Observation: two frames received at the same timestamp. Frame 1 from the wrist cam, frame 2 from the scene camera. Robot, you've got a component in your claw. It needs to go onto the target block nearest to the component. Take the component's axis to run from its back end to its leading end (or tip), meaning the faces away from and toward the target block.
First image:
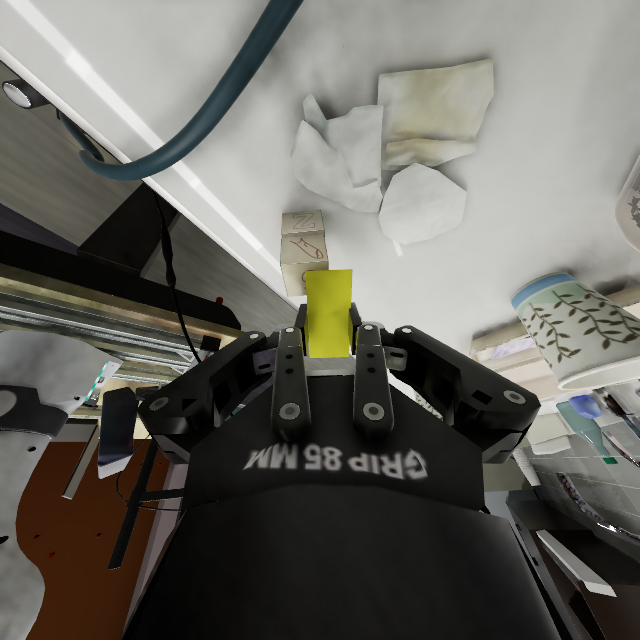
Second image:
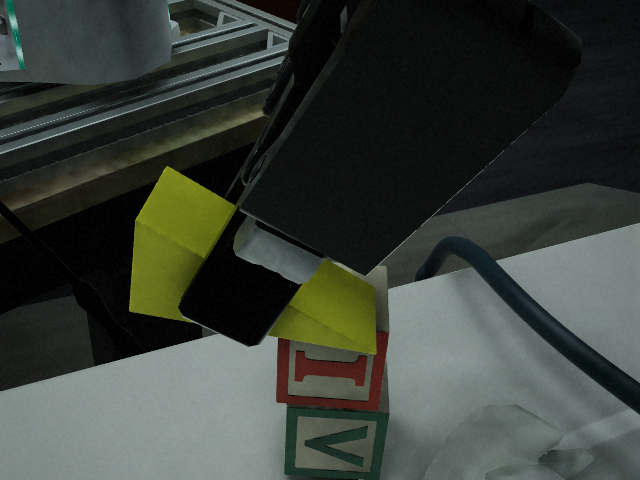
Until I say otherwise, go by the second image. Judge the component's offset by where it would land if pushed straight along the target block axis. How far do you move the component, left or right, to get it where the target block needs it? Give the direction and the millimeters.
20 mm right
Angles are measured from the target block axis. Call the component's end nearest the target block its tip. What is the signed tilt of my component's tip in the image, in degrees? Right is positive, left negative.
-6°
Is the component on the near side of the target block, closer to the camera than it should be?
Yes
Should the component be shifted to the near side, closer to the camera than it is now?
No
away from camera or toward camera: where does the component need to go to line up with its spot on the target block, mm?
away from camera, 13 mm
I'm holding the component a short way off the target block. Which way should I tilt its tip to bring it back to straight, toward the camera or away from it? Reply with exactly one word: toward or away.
away
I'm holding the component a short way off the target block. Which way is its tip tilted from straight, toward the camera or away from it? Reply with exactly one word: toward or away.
toward
